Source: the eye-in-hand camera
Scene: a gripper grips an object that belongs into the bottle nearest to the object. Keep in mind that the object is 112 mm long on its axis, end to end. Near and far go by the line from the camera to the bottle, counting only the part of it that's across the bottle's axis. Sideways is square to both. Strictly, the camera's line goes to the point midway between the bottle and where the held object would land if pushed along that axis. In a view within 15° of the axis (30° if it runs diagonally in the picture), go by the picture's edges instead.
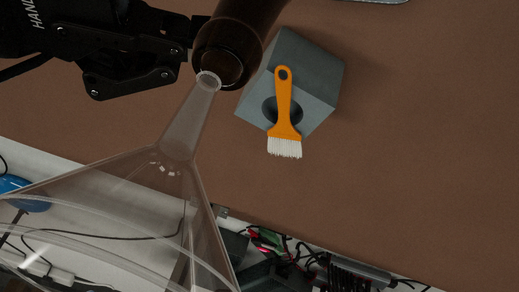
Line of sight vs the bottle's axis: 45°
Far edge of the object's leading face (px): (205, 88)

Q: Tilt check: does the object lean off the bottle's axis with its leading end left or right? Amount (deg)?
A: 1° right
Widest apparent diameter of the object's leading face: 27 px
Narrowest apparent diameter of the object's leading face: 18 px
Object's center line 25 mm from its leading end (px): (190, 118)
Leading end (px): (209, 80)
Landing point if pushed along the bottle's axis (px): (213, 72)
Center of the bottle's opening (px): (220, 68)
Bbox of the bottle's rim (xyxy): [199, 51, 241, 85]
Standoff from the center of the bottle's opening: 5.5 mm
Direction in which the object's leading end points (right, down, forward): [0.26, -0.74, 0.62]

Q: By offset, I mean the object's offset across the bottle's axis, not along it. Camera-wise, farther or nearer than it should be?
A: Farther

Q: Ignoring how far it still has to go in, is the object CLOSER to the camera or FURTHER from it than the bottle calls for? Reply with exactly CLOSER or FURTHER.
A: FURTHER
